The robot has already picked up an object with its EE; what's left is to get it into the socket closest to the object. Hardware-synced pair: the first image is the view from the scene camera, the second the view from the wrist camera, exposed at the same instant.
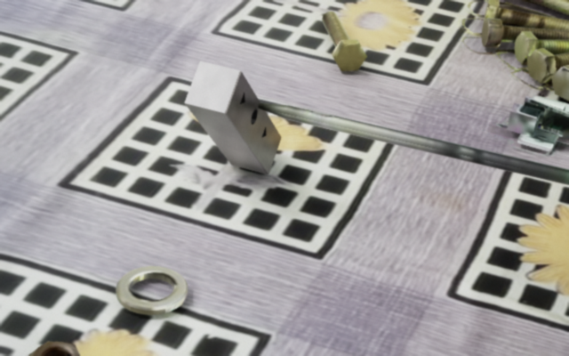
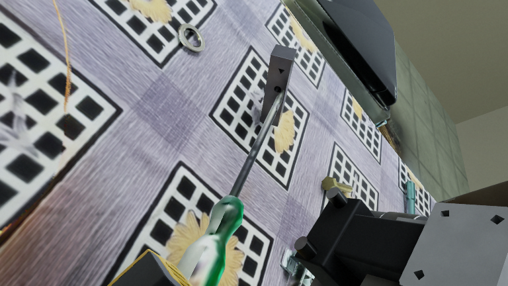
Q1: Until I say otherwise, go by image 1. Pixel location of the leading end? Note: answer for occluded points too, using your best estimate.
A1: (259, 105)
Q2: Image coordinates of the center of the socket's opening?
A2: (254, 116)
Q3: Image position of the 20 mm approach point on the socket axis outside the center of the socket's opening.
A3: (295, 127)
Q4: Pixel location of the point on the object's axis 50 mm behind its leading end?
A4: (359, 129)
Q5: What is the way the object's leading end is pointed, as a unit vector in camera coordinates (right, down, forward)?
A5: [-0.89, -0.23, 0.40]
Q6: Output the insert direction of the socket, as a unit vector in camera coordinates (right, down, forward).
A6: [-0.93, -0.24, 0.29]
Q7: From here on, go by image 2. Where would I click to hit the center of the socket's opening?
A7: (277, 89)
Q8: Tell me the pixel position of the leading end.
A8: (283, 90)
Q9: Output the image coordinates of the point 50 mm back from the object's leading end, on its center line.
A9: (269, 118)
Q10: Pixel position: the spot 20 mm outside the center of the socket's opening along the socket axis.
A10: (272, 101)
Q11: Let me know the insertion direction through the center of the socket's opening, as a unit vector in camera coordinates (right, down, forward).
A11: [0.29, -0.68, 0.67]
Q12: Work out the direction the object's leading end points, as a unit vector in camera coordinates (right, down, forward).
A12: [0.30, -0.59, 0.75]
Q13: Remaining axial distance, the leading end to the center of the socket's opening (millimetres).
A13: 0.7 mm
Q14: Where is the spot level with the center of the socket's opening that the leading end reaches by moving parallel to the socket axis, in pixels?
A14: (283, 90)
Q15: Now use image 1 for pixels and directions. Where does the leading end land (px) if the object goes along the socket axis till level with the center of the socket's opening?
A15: (258, 105)
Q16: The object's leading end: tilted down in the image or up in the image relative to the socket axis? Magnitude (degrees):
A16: 0°
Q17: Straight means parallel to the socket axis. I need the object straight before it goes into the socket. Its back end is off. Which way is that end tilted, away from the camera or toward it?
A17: Toward the camera.
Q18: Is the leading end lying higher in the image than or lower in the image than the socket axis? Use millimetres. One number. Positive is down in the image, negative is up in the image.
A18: -5.4
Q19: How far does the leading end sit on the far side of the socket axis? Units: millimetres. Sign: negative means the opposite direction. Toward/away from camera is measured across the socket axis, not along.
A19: 1.2
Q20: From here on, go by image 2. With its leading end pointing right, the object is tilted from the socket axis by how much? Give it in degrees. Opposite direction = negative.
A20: 3
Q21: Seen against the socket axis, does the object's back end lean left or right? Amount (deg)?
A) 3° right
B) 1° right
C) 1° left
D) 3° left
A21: D
